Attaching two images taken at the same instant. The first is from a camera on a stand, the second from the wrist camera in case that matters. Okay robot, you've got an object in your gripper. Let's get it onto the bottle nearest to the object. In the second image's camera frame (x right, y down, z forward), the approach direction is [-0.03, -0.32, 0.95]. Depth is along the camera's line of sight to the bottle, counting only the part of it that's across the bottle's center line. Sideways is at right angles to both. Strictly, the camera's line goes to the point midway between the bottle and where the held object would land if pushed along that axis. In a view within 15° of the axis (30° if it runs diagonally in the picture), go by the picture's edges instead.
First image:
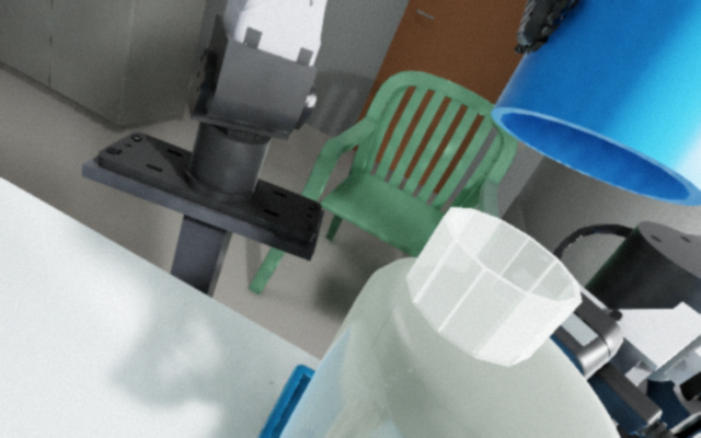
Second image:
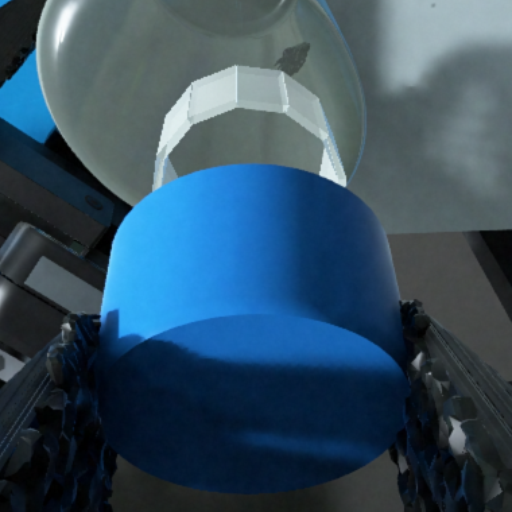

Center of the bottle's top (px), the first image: (510, 250)
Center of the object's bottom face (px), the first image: (584, 156)
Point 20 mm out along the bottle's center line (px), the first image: (570, 171)
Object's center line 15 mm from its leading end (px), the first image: (632, 81)
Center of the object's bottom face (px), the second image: (250, 268)
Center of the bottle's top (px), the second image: (248, 191)
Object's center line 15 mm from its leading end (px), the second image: (253, 364)
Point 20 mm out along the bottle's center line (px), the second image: (251, 256)
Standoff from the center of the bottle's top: 24 mm
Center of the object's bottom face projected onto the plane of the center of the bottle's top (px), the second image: (247, 189)
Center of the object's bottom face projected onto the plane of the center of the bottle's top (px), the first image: (511, 251)
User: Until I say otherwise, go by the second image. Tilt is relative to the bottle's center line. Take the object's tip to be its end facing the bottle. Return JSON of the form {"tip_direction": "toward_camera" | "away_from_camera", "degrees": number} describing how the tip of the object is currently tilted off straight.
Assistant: {"tip_direction": "toward_camera", "degrees": 17}
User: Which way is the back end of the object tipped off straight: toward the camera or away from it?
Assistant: The back end is tipped away from the camera.
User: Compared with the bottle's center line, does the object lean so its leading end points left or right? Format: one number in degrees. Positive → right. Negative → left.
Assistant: 1
